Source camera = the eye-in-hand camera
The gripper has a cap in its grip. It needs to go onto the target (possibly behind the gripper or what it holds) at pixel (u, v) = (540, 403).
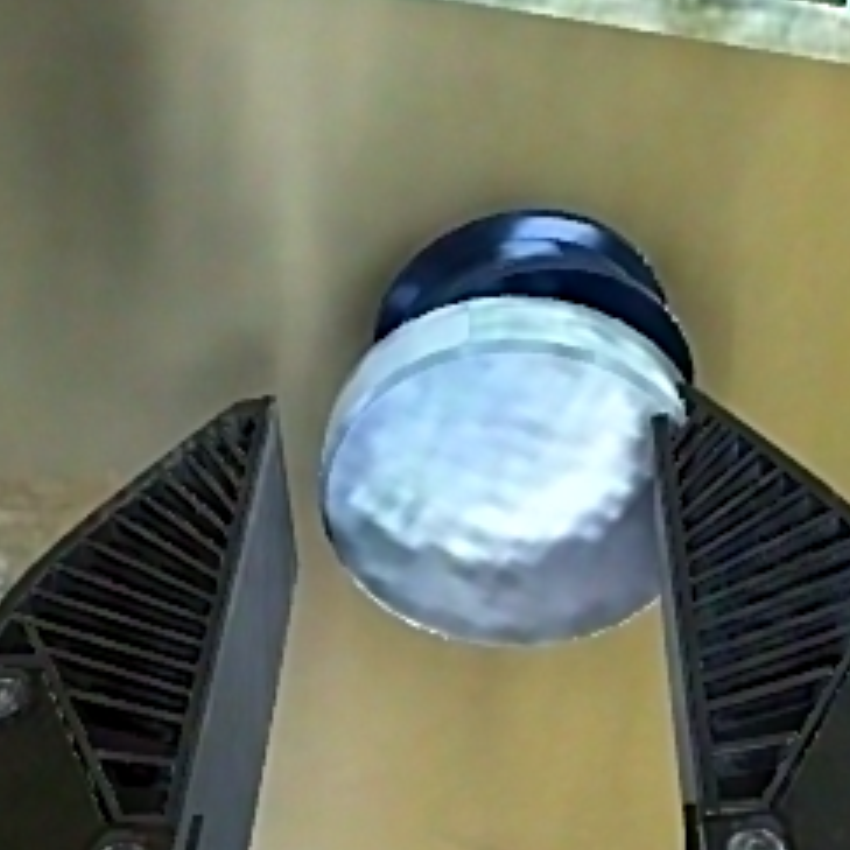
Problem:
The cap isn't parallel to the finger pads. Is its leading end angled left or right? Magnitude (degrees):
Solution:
1 degree left

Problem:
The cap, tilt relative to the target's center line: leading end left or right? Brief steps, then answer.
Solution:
Leading end at (514, 454)
10 mm back along its center line: (515, 510)
If it were straight, that would be at (529, 509)
The difference has a component of 13.8 px left
At about 8.57 px/mm, that's 13.8 / 8.57 = 1.6 mm
Its tail end leans asin(1.6 / 10) = 9° that way, so its leading end points right
Final answer: Right
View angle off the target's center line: 39 degrees
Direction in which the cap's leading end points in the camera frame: [0.02, -0.44, 0.90]
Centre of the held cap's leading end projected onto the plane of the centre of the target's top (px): (502, 408)
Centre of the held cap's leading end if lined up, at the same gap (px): (554, 449)
